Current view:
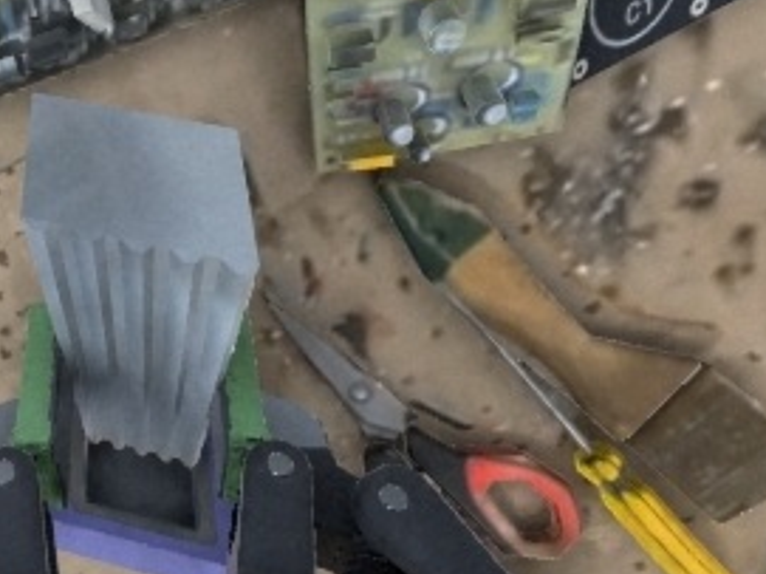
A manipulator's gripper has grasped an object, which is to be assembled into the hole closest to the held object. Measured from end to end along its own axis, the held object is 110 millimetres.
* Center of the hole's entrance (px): [138, 468]
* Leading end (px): [139, 409]
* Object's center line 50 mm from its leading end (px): [137, 342]
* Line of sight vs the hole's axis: 27°
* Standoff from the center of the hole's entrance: 8.1 mm
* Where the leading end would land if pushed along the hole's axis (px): [138, 423]
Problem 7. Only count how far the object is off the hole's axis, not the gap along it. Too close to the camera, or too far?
Too far.
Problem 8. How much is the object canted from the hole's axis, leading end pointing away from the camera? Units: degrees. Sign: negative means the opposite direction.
+14
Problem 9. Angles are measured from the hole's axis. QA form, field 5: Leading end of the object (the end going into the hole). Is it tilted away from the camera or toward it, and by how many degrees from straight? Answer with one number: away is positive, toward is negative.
14°
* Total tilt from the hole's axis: 14°
